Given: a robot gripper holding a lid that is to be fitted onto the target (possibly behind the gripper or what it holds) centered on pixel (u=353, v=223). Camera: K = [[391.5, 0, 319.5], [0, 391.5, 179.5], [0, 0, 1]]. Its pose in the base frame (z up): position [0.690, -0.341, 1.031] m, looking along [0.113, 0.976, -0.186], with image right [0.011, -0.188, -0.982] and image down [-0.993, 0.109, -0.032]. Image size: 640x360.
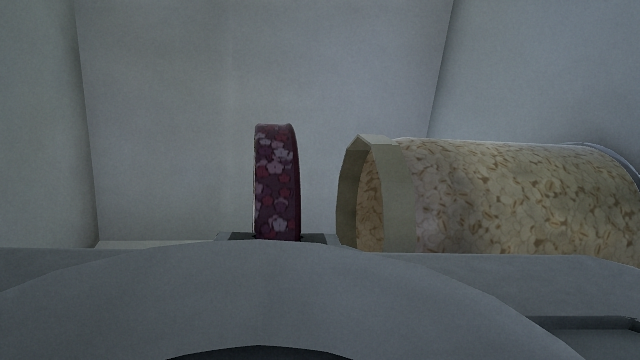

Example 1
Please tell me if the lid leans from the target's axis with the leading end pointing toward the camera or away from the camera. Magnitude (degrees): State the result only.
Toward, 1°
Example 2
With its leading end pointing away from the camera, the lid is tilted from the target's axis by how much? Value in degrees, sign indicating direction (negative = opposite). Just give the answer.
-1
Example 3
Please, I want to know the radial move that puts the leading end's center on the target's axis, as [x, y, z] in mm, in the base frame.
[0.5, -0.3, 0.0]
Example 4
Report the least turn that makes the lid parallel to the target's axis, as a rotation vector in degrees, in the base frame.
[1, 1, 0]
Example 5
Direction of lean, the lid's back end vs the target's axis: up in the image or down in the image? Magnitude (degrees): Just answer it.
Down, 1°
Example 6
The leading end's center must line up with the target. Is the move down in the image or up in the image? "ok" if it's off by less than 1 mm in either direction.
ok
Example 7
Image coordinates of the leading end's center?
(288, 223)
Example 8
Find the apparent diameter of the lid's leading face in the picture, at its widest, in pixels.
206 px
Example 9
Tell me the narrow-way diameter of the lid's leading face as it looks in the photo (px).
21 px
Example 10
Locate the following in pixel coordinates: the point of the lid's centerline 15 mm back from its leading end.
(259, 223)
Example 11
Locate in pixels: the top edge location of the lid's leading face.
(289, 126)
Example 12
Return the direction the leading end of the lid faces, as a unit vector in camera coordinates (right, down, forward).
[0.98, 0.02, 0.18]
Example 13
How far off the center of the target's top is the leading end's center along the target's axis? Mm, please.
35.1 mm
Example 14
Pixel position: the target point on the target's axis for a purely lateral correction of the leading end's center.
(288, 222)
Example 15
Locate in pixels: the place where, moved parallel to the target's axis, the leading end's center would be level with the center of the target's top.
(353, 224)
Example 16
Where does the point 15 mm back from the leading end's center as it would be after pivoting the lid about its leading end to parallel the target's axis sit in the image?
(259, 223)
